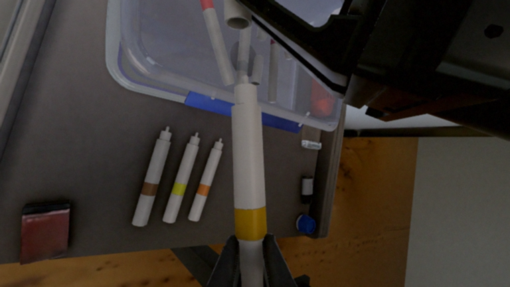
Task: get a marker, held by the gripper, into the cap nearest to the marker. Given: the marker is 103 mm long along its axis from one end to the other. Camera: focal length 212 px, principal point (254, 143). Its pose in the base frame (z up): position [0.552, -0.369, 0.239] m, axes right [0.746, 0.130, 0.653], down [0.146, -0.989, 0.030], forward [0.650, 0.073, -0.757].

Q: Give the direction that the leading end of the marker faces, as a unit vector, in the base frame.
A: [-0.10, 0.98, -0.15]
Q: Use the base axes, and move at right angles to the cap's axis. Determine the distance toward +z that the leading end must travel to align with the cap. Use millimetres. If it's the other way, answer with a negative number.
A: -9
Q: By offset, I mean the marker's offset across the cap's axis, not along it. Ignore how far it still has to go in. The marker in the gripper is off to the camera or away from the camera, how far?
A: To the camera, 9 mm.
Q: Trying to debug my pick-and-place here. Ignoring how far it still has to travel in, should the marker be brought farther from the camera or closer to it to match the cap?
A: Farther
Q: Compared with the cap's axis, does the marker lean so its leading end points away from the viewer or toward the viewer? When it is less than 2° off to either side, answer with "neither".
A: away
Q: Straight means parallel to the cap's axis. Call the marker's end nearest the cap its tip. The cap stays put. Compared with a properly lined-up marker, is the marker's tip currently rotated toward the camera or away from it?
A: The tip is rotated 10° away from the camera.
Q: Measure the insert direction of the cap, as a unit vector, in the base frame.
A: [-0.18, 0.98, 0.00]
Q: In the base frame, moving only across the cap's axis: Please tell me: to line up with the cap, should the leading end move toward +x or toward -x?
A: +x
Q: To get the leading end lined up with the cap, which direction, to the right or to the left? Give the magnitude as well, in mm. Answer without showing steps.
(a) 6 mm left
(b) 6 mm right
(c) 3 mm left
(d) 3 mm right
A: c
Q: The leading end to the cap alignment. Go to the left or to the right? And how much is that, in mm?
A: 3 mm left
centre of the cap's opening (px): (238, 23)
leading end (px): (245, 75)
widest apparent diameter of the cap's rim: 22 px
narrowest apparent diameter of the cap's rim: 11 px
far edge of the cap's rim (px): (238, 28)
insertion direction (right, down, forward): [-0.01, -1.00, -0.05]
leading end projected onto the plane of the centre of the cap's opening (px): (244, 13)
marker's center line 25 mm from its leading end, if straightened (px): (245, 128)
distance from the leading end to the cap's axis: 10 mm
